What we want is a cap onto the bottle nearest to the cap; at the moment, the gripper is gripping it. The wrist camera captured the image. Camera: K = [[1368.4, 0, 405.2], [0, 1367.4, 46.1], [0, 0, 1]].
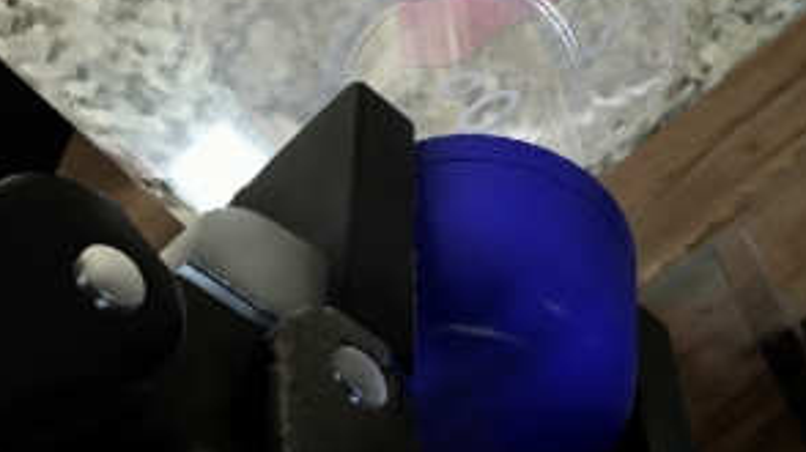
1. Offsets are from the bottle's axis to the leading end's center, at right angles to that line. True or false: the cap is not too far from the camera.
False
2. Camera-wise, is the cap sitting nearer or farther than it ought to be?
farther
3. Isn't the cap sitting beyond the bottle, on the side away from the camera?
Yes
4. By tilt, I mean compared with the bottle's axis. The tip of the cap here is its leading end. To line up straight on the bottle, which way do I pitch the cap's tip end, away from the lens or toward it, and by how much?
Away from the lens, 12°
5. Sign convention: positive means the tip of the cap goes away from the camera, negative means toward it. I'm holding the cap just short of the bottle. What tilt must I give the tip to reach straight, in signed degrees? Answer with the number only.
12
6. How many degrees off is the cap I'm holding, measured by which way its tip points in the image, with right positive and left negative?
10°
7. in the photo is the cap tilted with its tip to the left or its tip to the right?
right
